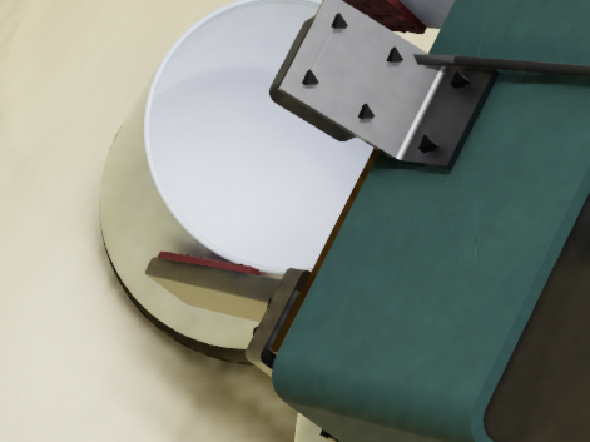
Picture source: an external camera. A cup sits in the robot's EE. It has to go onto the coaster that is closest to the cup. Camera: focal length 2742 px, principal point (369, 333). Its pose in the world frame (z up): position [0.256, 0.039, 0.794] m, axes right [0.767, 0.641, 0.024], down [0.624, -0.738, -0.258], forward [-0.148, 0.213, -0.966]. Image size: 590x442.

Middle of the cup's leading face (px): (243, 207)
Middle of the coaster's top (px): (266, 202)
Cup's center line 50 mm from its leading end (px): (266, 168)
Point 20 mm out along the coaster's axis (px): (265, 181)
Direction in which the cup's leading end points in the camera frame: [-0.17, 0.17, 0.97]
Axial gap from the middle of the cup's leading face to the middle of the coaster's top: 9.7 mm
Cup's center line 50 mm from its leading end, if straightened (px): (239, 153)
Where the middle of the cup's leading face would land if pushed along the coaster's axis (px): (244, 217)
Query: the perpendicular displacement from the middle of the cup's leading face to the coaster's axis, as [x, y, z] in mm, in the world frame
[2.0, 7.9, 0.0]
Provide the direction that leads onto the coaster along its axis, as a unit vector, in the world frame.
[0.00, 0.00, -1.00]
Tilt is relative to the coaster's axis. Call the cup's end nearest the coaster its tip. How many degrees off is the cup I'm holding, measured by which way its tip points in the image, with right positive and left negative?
-8°
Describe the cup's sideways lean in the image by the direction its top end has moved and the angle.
Right, 8°
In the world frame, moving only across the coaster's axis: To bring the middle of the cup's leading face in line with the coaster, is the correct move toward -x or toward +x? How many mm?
+x, 2.0 mm
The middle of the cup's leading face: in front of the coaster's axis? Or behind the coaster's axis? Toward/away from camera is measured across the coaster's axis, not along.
In front
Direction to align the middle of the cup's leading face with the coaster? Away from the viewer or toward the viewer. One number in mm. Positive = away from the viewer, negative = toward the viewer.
4.4
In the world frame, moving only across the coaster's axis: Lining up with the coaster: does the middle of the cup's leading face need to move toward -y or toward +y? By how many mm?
+y, 7.9 mm
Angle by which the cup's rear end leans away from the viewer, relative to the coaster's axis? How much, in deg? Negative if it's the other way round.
-6
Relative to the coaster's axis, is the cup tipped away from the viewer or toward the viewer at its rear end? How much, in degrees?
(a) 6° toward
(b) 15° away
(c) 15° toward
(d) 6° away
a
